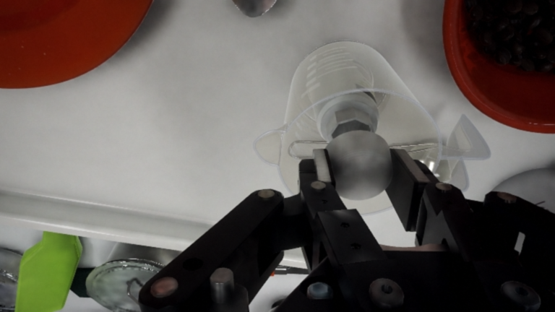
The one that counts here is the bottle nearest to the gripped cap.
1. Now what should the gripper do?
Move the gripped cap 6.8 mm away from the camera. Then guide it straight on.
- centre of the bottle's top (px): (351,138)
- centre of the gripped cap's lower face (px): (355,158)
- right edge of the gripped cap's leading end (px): (390,150)
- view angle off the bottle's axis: 36.0°
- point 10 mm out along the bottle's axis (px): (354,149)
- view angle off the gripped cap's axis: 39.2°
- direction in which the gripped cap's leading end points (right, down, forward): [0.03, -0.61, 0.79]
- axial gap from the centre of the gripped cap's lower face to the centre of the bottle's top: 26.3 mm
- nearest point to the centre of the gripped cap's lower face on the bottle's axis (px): (358,169)
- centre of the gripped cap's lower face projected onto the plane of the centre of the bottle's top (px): (348,128)
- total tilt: 0.5°
